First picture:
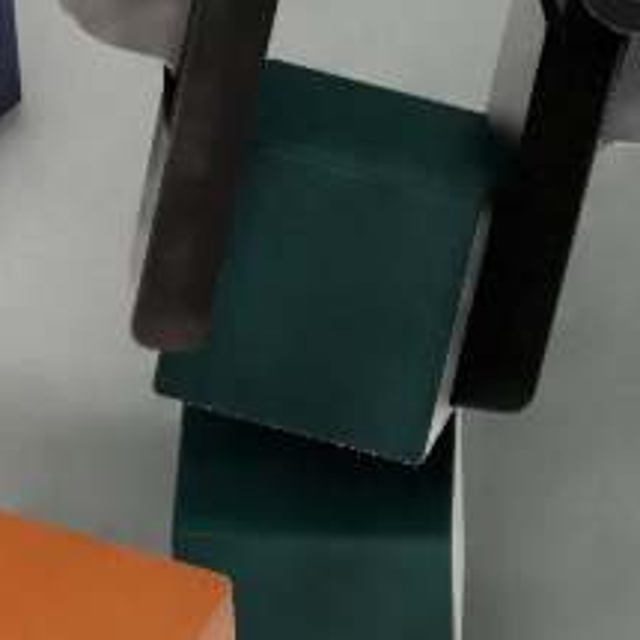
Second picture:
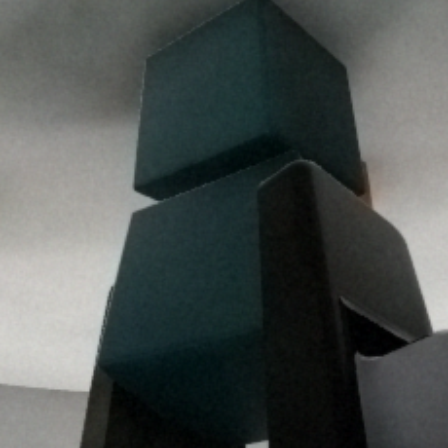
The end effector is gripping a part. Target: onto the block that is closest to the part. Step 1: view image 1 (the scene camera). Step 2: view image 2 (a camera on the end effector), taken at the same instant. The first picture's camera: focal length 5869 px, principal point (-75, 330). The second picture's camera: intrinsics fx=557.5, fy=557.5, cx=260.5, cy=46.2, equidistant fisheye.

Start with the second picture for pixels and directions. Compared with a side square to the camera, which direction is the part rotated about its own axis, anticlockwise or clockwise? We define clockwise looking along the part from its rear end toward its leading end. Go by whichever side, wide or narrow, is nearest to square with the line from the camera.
anticlockwise
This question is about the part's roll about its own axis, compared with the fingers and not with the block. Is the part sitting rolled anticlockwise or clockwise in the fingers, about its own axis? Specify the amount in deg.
clockwise, 15 degrees
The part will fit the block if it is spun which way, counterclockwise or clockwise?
counterclockwise
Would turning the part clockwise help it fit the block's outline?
No.
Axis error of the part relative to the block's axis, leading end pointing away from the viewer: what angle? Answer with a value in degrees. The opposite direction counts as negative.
23
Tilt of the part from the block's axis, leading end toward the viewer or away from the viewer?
away
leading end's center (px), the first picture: (313, 386)
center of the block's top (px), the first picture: (316, 446)
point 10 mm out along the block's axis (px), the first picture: (313, 363)
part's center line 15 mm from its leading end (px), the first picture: (347, 235)
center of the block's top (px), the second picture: (251, 195)
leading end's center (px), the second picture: (253, 240)
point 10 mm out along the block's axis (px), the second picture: (254, 259)
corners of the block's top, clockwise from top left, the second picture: (128, 191), (268, 132), (369, 195), (240, 238)
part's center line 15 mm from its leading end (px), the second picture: (253, 325)
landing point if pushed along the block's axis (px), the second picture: (251, 195)
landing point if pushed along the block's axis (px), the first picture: (316, 445)
